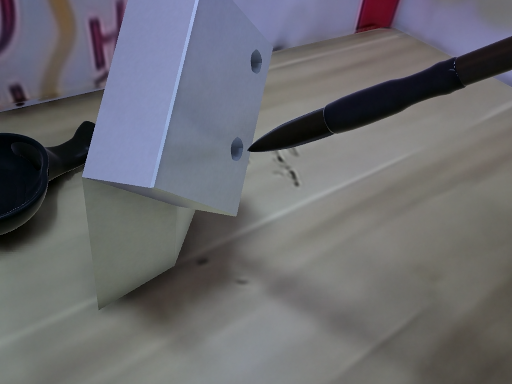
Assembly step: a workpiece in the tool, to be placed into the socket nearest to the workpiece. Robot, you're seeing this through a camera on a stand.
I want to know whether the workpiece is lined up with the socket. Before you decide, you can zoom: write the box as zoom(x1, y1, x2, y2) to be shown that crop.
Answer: zoom(200, 90, 340, 230)
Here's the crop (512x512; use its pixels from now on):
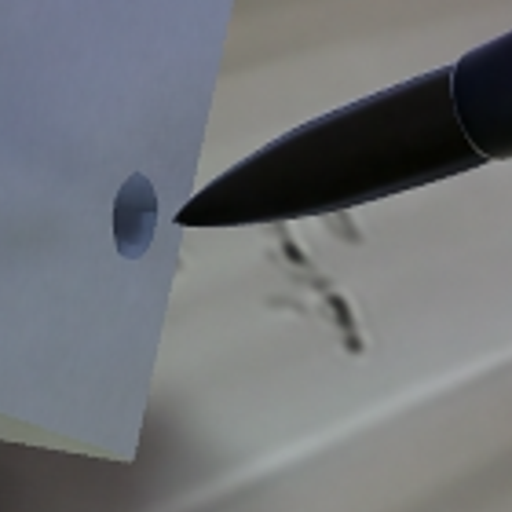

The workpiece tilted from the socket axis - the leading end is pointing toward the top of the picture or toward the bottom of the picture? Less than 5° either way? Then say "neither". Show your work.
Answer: Leading end at [174, 221]
30 mm back along its center line: [430, 126]
If it were straight, that would be at [470, 250]
The difference has a component of 117.8 px toward the top of the picture
At about 11.68 px/mm, that's 117.8 / 11.68 = 10.1 mm
Its tail end leans asin(10.1 / 30) = 20° that way, so its leading end points toward the bottom of the picture
Final answer: down

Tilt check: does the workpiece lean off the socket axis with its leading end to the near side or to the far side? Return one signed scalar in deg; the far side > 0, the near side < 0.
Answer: 13

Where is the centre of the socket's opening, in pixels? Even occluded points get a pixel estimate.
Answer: [135, 216]

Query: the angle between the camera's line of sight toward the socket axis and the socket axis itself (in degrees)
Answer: 59°

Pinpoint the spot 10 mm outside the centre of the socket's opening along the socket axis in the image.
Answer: [225, 225]

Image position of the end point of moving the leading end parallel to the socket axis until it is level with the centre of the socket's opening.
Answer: [132, 216]
